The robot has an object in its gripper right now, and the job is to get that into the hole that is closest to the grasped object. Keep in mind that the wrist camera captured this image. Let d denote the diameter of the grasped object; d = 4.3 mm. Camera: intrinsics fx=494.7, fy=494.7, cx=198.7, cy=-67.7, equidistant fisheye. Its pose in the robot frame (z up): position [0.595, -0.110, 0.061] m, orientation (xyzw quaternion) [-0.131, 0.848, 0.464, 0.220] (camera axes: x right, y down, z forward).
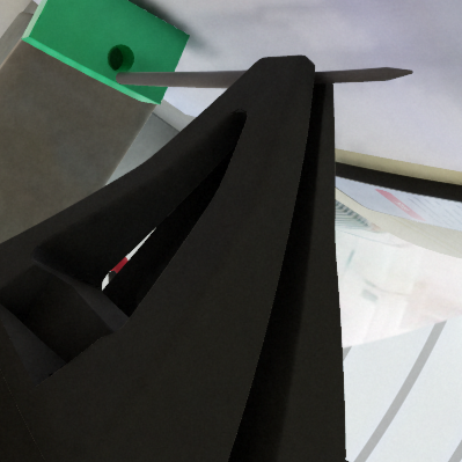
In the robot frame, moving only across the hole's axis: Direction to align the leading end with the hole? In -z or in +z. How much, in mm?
-z, 7 mm

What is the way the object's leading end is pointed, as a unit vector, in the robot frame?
[0.57, 0.82, 0.07]

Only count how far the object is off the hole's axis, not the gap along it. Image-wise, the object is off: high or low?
Low

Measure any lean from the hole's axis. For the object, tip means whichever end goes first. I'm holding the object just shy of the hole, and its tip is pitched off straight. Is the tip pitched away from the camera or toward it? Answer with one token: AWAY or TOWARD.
TOWARD

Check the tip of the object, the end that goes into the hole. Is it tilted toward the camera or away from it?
Toward the camera

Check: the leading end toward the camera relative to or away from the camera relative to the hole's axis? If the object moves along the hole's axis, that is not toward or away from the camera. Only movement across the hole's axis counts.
Toward

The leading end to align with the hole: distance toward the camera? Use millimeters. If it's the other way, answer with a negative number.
-3

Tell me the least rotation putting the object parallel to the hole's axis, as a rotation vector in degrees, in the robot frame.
[-3, 2, 4]

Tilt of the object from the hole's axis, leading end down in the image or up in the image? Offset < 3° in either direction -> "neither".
neither

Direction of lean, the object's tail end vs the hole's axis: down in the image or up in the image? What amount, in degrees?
Up, 1°

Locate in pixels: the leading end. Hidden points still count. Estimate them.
(121, 77)

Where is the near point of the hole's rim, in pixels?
(107, 57)

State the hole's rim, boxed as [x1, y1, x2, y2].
[107, 44, 134, 72]

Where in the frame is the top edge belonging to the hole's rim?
(121, 44)

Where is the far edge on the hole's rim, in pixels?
(134, 58)

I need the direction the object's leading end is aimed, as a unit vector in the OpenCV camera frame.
[-0.55, 0.24, 0.80]

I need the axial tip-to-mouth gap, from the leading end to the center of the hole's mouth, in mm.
9 mm

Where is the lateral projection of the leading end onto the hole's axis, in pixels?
(129, 58)

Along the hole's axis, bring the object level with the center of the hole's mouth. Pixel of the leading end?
(113, 77)

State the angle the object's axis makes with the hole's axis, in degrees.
6°
